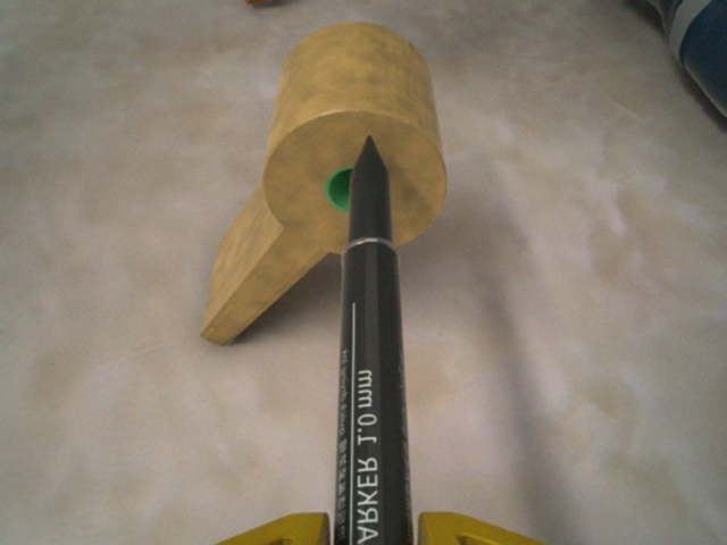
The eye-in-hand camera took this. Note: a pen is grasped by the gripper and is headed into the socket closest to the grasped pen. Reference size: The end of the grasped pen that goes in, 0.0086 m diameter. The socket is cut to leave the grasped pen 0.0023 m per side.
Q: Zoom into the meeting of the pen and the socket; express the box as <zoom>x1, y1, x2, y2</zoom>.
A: <zoom>180, 0, 480, 300</zoom>
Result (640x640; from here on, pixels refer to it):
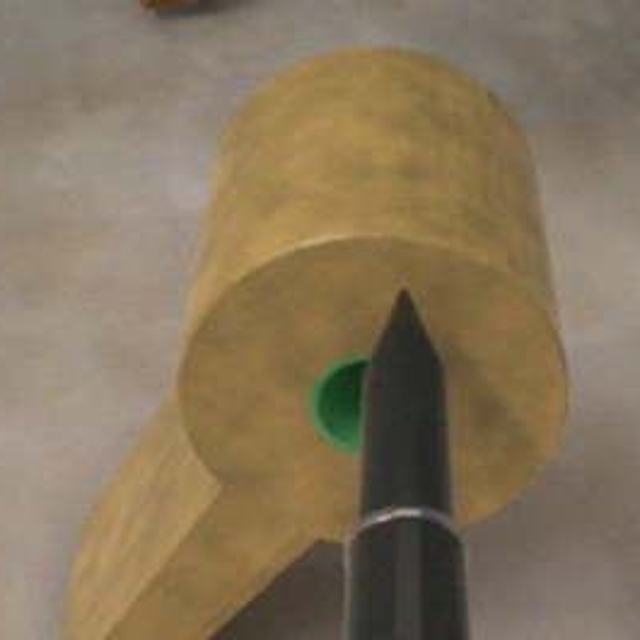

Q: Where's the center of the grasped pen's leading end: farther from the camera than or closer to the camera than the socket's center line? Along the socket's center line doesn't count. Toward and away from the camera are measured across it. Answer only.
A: closer

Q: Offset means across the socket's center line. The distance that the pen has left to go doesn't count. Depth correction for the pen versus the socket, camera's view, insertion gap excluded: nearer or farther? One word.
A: farther
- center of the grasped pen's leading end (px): [403, 289]
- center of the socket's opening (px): [373, 405]
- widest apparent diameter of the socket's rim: 113 px
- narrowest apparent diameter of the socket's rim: 89 px
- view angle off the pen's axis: 34 degrees
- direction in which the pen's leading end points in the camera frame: [0.00, -0.71, 0.70]
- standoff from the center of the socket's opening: 2.8 mm
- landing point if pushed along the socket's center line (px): [403, 274]
